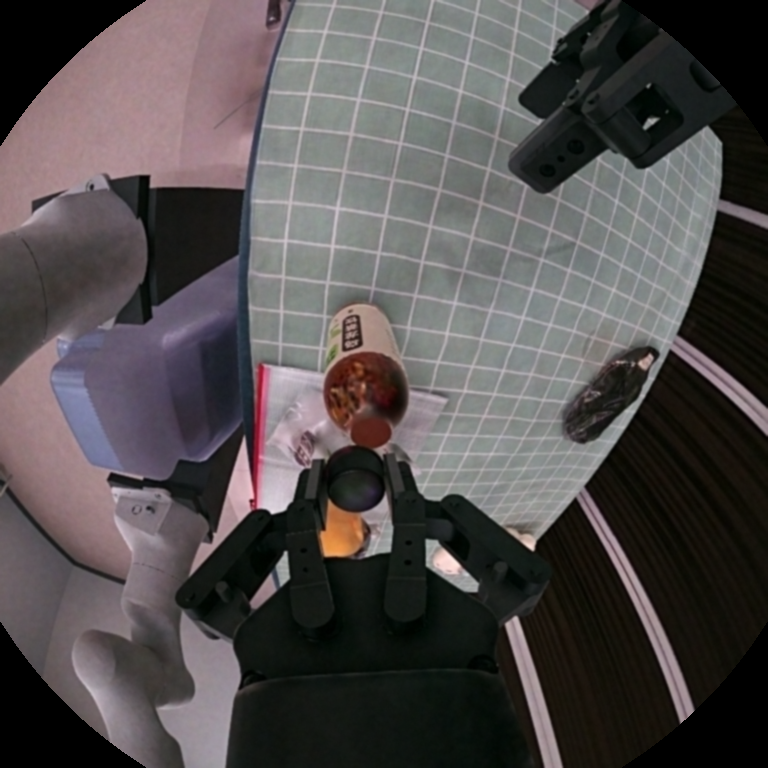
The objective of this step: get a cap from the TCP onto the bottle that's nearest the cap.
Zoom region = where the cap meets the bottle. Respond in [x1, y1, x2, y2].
[280, 390, 420, 530]
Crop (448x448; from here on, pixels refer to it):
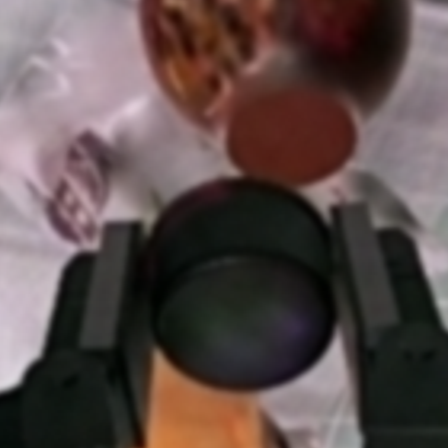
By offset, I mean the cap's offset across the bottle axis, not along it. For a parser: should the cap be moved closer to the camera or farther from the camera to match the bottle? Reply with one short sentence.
It should be moved closer to the camera.
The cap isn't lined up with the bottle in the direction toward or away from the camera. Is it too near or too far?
Too far
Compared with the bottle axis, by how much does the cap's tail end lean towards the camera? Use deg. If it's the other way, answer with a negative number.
13.6
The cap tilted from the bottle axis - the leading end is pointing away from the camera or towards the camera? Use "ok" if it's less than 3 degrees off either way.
away
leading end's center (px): (239, 255)
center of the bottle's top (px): (291, 141)
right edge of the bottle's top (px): (358, 135)
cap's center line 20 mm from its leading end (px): (244, 326)
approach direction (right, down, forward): [-0.11, -0.55, 0.83]
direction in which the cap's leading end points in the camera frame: [-0.12, -0.33, 0.93]
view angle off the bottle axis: 42.7 degrees
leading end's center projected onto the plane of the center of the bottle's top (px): (233, 152)
